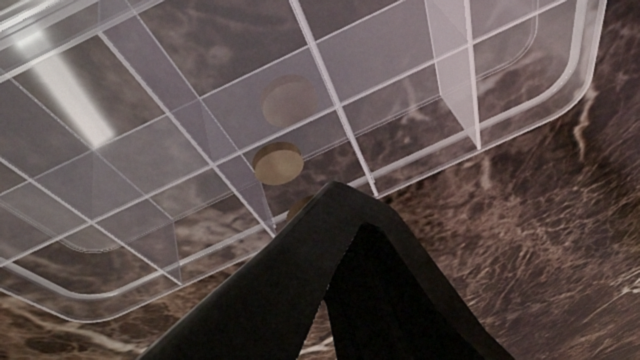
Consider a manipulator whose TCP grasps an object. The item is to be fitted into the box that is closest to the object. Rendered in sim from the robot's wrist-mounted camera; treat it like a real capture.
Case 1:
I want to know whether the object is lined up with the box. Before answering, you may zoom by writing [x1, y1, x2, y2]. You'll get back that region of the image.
[170, 50, 440, 320]
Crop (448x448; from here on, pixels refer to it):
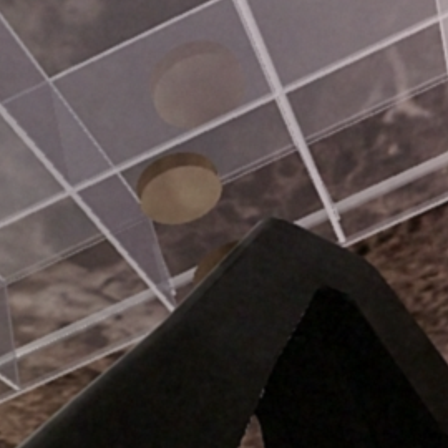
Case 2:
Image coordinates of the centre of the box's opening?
(223, 220)
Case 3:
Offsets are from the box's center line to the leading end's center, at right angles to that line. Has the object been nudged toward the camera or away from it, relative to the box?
Away from it
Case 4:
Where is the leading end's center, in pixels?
(236, 264)
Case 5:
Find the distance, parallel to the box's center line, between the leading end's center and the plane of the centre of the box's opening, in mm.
2.5 mm
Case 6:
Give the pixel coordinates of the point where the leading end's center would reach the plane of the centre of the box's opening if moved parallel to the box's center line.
(231, 248)
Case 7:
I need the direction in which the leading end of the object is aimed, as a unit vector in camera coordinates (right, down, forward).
[-0.26, -0.69, 0.68]
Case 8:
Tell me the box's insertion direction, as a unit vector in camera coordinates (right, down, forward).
[-0.29, -0.73, 0.62]
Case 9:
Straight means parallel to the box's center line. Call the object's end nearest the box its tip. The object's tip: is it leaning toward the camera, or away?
away
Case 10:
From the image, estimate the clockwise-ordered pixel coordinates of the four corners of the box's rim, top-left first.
(76, 192), (278, 97), (341, 243), (181, 315)
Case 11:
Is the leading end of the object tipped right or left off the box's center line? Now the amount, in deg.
1° right
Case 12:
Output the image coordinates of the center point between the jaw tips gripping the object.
(289, 285)
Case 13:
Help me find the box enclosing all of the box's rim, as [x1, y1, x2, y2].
[76, 97, 341, 315]
